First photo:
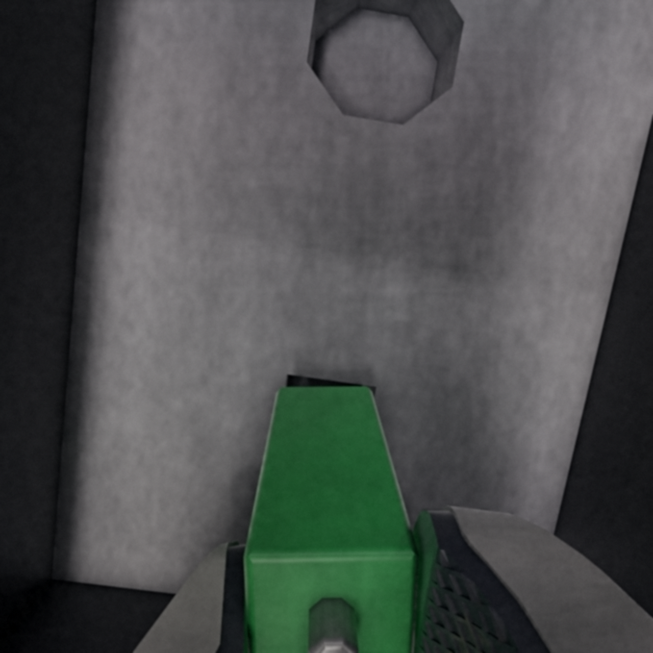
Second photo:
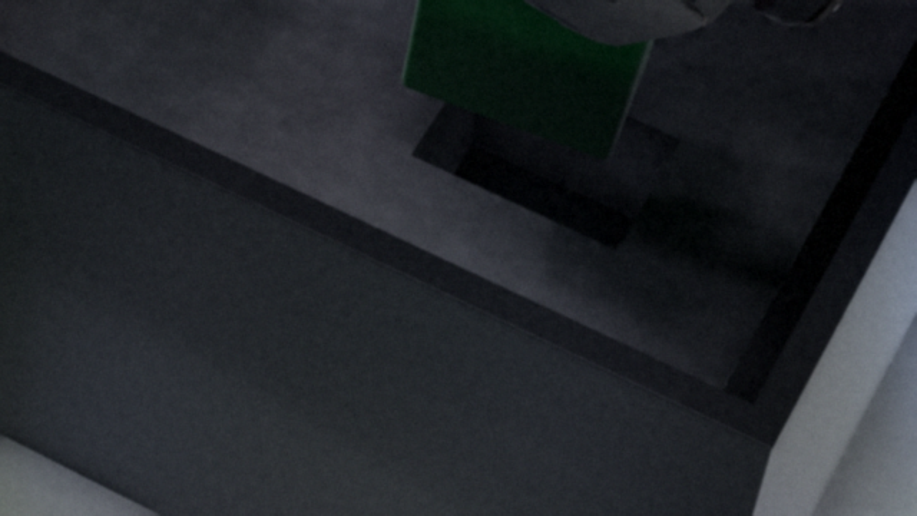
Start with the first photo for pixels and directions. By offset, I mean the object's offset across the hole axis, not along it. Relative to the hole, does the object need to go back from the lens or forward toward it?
Back from the lens, 4 mm.
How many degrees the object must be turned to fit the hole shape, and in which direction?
9° clockwise
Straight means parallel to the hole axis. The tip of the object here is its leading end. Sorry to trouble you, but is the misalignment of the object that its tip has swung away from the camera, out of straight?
No
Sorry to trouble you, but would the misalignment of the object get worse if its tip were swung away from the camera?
No
